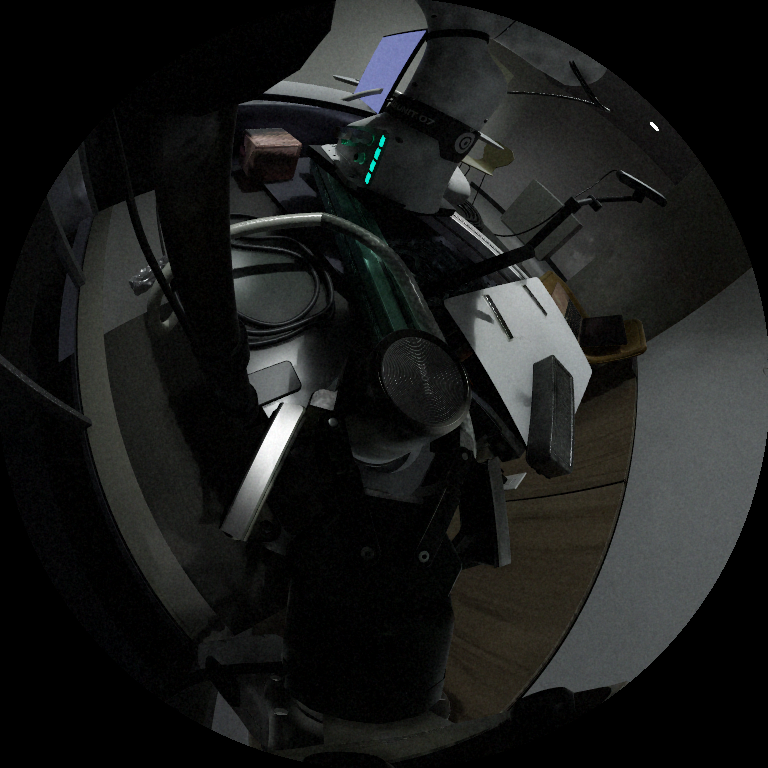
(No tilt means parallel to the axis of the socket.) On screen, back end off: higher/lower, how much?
Higher, 2°
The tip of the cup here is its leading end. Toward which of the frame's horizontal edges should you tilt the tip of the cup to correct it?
Toward the top edge
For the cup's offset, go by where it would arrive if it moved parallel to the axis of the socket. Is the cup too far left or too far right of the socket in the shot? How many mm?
Left, 15.4 mm
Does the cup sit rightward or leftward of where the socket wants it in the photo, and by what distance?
Leftward, 15.4 mm
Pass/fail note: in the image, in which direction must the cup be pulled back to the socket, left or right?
Right
